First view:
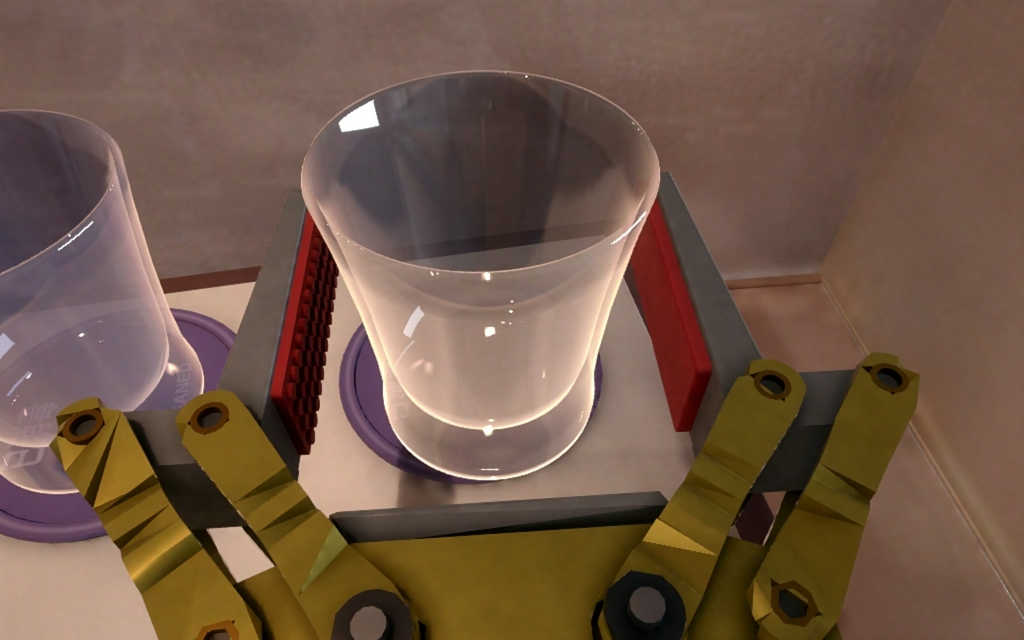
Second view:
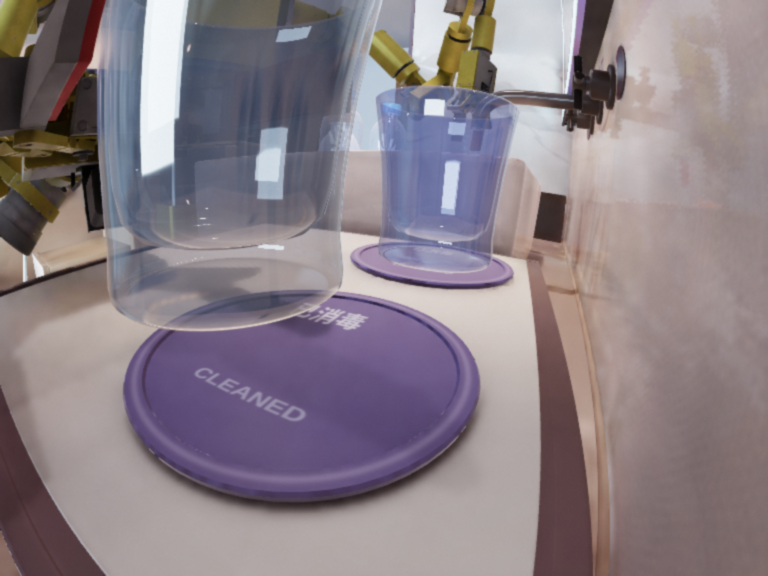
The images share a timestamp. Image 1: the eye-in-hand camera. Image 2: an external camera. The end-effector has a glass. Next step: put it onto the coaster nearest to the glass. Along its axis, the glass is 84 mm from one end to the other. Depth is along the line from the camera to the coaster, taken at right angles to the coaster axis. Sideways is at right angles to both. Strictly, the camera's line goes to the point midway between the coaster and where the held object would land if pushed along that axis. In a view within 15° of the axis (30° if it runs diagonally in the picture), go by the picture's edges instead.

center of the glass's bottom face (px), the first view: (489, 390)
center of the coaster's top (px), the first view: (471, 365)
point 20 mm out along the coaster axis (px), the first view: (469, 326)
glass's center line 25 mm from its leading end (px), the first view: (487, 336)
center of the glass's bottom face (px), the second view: (226, 283)
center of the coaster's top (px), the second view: (299, 350)
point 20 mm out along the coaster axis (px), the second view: (296, 274)
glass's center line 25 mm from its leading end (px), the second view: (223, 187)
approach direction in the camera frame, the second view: [-0.06, 0.95, 0.32]
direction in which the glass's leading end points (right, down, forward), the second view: [-0.07, 0.95, 0.32]
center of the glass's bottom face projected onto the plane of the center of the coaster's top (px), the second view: (231, 332)
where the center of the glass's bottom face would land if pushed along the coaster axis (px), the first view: (489, 417)

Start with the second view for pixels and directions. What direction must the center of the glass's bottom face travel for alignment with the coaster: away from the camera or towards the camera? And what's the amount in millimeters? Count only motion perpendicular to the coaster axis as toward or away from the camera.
13.4 mm towards

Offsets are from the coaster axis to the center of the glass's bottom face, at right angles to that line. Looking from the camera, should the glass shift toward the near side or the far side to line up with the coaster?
Near side

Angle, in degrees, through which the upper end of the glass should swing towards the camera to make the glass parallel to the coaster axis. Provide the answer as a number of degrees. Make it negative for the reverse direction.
0

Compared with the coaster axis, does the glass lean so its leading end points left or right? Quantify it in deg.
0 degrees

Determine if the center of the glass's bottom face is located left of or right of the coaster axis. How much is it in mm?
17.8 mm left

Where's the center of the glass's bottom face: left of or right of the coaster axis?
left
